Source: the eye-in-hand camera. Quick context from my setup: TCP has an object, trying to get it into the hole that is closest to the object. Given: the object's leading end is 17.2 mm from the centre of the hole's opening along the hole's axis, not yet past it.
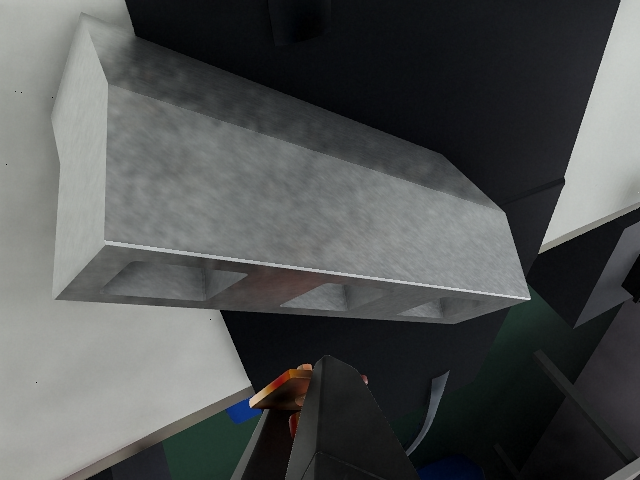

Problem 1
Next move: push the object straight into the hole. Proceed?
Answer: Not yet. Swing the object's back end 4° left and 13° away from the camera, pivoting on its leading end. Shift the object 11 mm right. Then push it straight in.
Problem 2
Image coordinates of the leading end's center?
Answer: [304, 366]
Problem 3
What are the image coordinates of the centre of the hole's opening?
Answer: [337, 298]
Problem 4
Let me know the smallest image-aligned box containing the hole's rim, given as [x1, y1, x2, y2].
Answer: [277, 282, 396, 311]
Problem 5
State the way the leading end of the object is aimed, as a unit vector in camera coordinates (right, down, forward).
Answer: [-0.20, -0.79, 0.57]
